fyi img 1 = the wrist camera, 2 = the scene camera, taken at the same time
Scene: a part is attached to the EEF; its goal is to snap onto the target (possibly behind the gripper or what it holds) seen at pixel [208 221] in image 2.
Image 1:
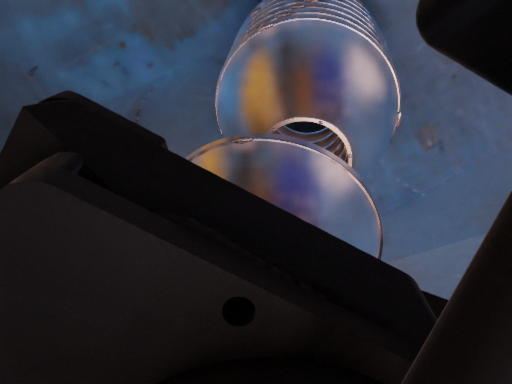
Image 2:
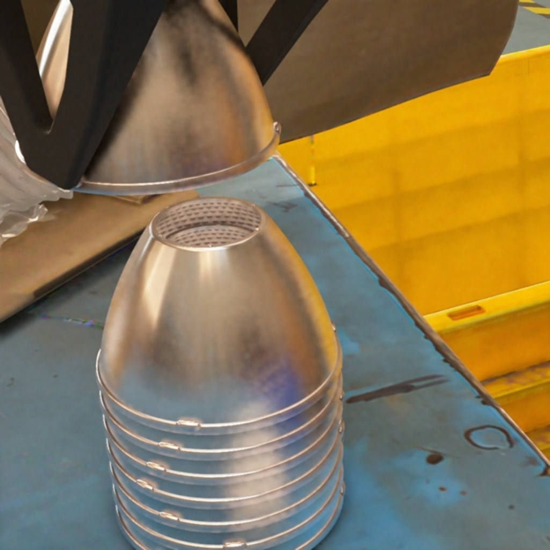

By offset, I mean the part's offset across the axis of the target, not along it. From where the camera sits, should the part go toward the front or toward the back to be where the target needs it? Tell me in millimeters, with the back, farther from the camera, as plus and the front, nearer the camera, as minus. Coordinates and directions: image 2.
-14 mm
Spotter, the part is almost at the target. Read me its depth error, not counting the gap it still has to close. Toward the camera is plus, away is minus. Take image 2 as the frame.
-14 mm
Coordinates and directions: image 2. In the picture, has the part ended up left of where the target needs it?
Yes
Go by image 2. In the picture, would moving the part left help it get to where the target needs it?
No
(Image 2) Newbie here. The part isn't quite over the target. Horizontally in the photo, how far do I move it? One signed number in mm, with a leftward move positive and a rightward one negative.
-14 mm
